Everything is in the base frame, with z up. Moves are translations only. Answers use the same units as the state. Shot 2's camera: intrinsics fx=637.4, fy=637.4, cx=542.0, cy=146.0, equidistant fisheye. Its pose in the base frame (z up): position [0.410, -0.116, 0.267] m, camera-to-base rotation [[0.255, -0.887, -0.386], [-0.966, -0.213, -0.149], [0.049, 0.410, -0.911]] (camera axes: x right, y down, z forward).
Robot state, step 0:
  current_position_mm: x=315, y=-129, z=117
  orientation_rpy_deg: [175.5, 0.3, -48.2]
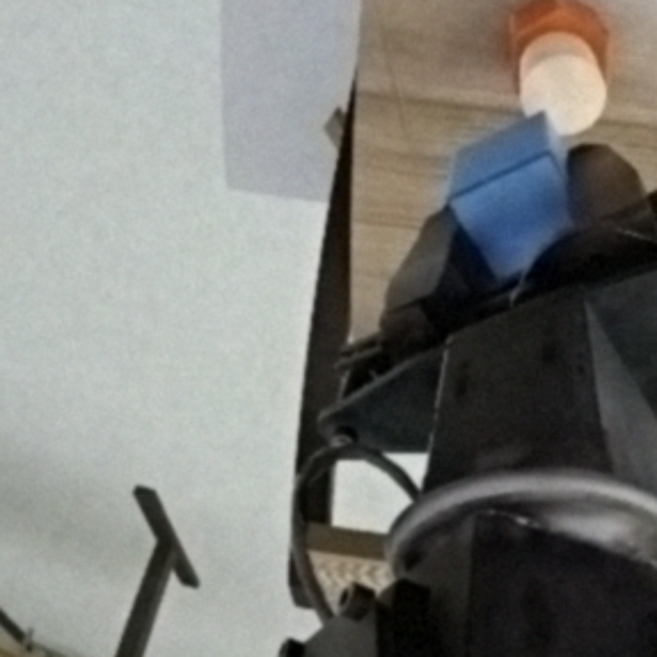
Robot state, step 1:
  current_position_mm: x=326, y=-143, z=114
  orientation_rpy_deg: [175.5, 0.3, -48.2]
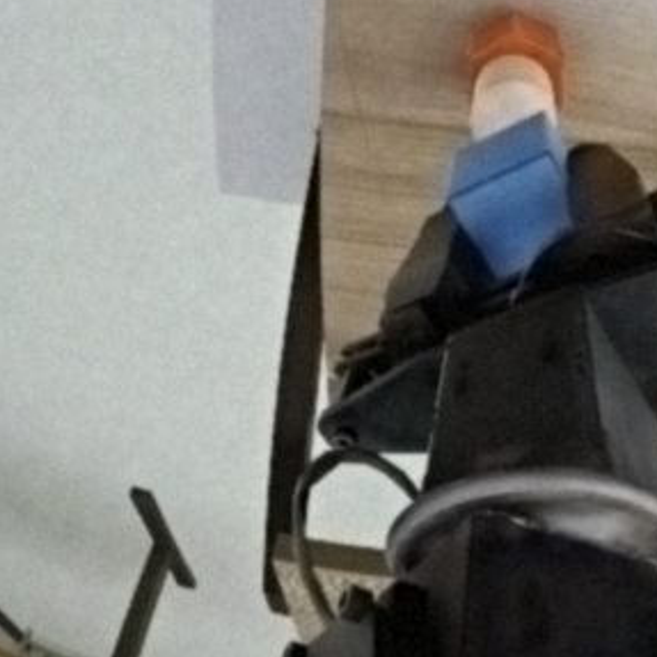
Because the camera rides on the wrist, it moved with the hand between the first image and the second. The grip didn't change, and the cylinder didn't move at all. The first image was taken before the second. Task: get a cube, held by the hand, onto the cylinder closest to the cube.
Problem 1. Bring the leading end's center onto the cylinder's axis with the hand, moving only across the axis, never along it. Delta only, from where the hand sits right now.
x=2, y=2, z=0
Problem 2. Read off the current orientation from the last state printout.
[175.5, 0.3, -48.2]
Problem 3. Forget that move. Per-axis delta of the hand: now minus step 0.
x=11, y=-14, z=-3
